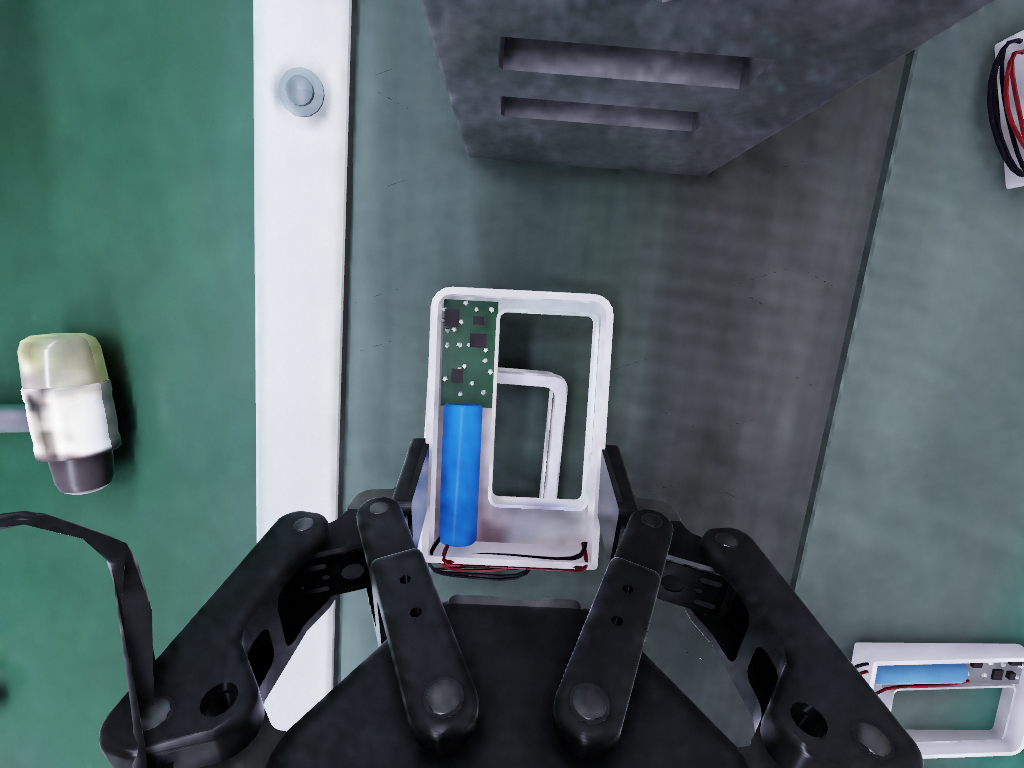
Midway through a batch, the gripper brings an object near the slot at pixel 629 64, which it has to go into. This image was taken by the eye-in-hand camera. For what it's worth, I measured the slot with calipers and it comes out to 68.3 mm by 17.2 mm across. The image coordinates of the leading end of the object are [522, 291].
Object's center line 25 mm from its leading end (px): [519, 362]
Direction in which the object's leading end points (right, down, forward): [0.05, -0.99, -0.11]
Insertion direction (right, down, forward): [0.07, -0.98, -0.19]
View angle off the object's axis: 85 degrees
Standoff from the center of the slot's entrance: 59.7 mm
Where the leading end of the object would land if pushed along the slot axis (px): [536, 107]
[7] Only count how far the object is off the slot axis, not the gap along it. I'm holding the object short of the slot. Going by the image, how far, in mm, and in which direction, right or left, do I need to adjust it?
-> 25.5 mm, right
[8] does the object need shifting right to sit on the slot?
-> yes
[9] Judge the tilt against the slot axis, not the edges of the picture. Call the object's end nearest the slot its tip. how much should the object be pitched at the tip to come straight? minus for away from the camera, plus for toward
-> +4°
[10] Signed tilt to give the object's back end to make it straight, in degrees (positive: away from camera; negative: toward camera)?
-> +4°
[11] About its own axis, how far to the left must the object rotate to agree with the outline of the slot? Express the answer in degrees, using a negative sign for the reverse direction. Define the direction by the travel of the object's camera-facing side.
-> 0
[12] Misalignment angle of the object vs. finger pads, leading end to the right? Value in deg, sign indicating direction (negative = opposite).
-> 0
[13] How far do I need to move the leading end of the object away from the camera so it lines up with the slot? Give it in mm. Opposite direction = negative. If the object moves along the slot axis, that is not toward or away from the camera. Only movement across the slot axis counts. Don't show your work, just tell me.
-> -31.0
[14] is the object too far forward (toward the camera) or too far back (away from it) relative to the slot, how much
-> too far back, 31.0 mm
